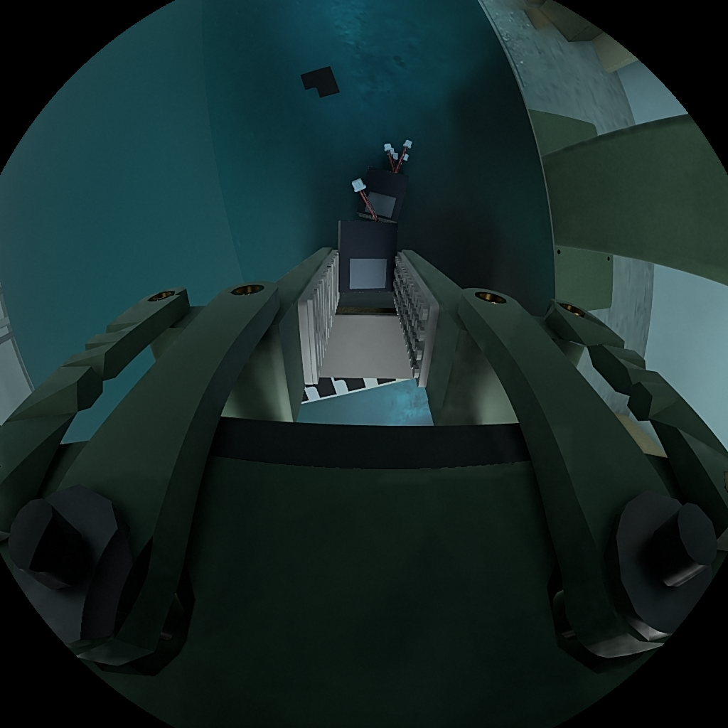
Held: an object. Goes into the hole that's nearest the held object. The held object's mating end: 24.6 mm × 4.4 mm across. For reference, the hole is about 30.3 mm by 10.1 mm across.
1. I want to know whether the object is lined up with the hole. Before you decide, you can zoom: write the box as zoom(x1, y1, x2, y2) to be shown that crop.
zoom(260, 170, 470, 380)
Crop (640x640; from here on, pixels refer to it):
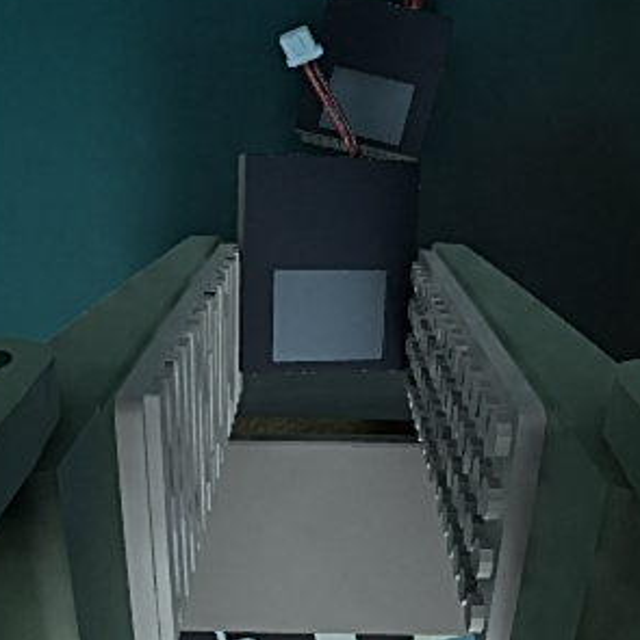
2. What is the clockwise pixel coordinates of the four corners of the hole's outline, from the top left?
x=231, y=417, x=420, y=420, x=427, y=436, x=224, y=433
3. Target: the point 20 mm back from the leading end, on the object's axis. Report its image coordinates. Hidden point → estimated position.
x=328, y=230
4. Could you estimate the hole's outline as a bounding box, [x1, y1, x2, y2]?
[224, 417, 427, 436]
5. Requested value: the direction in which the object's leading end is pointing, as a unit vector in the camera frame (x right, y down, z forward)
[-0.03, 0.90, 0.44]
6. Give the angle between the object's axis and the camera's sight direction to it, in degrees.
79
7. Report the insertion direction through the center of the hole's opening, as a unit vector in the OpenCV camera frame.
[-0.01, 0.91, 0.41]
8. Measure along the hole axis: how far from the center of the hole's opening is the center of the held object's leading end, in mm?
10.3 mm
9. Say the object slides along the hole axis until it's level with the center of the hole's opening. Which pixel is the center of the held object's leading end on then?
x=322, y=438
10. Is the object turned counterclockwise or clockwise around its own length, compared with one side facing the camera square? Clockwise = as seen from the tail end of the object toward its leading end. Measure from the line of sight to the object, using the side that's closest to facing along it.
Counterclockwise
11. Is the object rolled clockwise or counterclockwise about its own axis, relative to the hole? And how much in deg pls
17 deg counterclockwise
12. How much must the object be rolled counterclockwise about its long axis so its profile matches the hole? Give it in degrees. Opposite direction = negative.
-17
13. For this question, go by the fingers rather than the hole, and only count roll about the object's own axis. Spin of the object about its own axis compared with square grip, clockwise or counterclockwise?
Counterclockwise
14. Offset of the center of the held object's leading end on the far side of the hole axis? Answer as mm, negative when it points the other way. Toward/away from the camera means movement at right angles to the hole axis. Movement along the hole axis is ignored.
-7.8
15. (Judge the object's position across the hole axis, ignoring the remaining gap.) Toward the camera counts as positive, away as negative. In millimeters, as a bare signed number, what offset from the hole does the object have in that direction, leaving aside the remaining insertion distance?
7.8
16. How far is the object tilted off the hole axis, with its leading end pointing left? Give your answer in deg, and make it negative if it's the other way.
1
